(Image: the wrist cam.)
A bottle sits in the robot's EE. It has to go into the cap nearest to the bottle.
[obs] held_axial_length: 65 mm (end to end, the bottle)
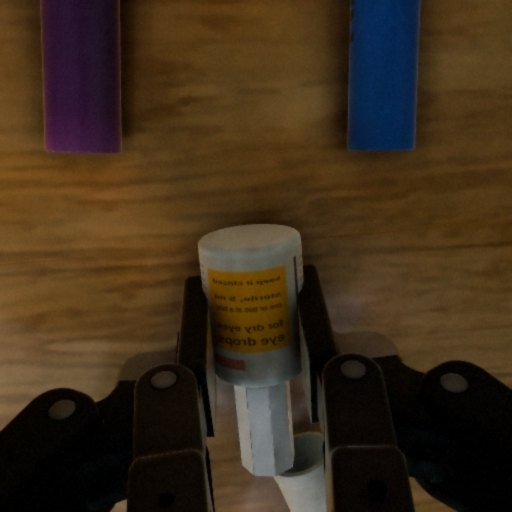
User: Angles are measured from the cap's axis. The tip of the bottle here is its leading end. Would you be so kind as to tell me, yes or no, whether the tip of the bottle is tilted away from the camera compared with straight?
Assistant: Yes
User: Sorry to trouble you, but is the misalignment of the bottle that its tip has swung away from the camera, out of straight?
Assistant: Yes
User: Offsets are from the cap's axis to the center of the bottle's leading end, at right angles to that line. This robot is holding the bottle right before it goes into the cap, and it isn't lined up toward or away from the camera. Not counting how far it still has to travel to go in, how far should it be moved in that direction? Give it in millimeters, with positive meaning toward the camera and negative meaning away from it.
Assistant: -3.6 mm
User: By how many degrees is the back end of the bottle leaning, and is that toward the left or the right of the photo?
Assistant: 14.9°, toward the right.
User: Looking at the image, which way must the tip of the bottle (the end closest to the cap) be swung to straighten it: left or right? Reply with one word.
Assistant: right
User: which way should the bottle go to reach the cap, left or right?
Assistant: right
